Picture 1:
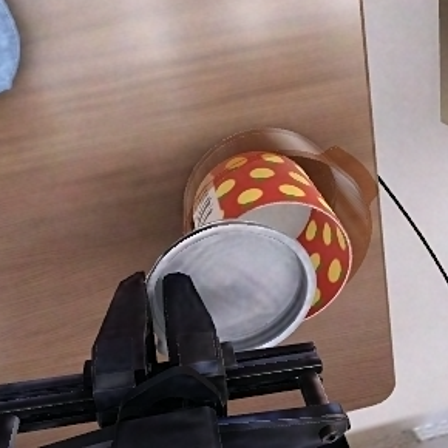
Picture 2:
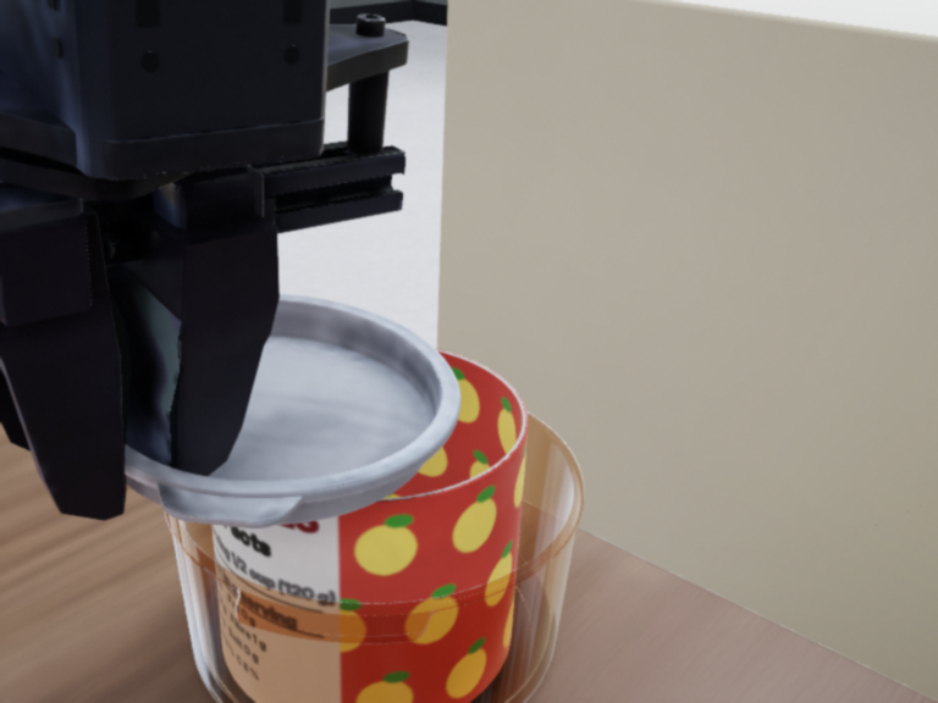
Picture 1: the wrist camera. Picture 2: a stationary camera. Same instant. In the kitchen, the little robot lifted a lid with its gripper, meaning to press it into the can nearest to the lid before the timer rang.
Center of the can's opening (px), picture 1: (278, 268)
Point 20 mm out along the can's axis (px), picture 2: (368, 316)
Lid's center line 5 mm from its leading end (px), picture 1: (229, 289)
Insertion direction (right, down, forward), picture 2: [-0.04, 0.90, 0.44]
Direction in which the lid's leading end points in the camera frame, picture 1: [-0.15, -0.46, 0.87]
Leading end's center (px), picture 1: (227, 281)
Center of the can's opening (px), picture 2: (368, 410)

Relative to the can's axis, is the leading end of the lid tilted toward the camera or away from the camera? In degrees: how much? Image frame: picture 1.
5° toward

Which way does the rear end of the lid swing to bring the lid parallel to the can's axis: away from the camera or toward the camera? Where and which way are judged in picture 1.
Toward
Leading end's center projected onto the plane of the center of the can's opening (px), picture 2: (269, 445)
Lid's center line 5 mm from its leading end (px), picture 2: (268, 397)
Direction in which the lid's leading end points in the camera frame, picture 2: [-0.12, 0.87, 0.48]
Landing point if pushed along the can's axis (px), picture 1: (225, 273)
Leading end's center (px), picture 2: (268, 421)
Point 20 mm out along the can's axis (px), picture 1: (291, 299)

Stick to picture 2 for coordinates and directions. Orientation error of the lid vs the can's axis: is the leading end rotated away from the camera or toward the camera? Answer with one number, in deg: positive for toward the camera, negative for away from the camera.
-3

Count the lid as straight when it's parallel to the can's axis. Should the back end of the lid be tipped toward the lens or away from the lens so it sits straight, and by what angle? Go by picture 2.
Away from the lens, 3°
